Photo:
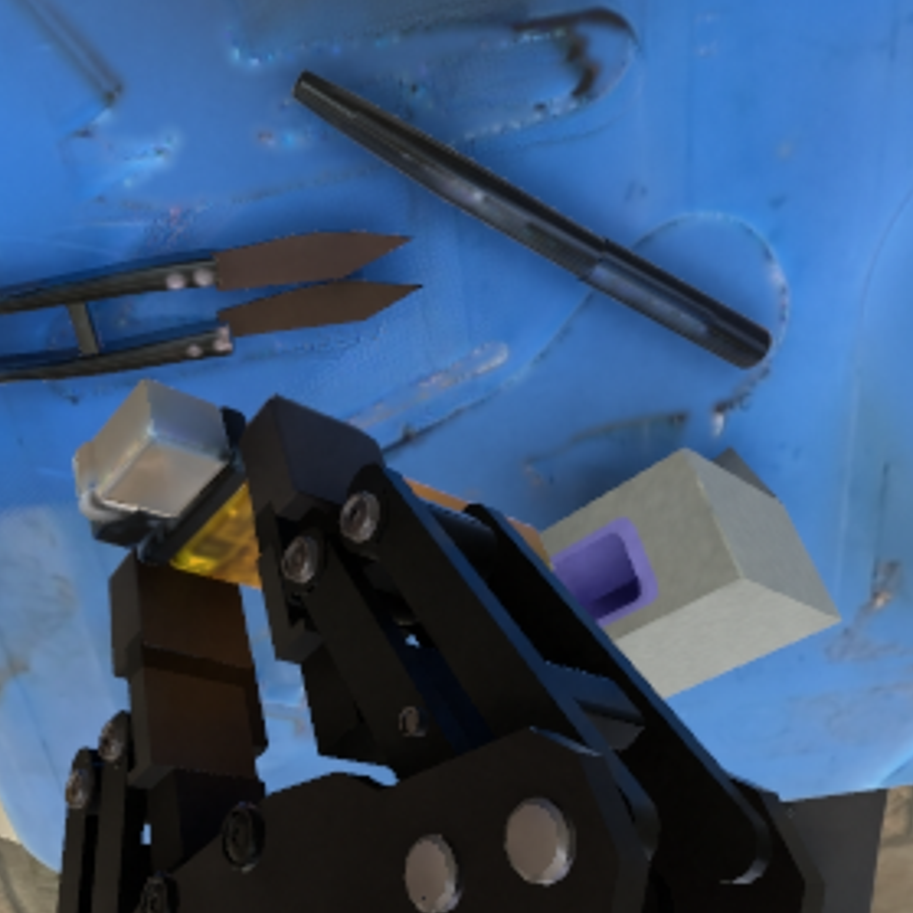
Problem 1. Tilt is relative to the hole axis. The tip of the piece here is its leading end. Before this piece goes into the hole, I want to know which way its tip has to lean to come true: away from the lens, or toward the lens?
Away from the lens
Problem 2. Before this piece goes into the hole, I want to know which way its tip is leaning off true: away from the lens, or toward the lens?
Toward the lens
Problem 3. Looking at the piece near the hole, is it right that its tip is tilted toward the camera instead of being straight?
Yes
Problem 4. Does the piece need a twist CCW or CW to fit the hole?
It needs a 6° twist CW.
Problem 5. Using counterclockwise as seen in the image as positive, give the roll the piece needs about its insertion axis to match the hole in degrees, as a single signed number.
-6
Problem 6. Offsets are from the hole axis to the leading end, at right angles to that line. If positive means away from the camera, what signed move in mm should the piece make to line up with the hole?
+9 mm
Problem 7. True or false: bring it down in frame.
False
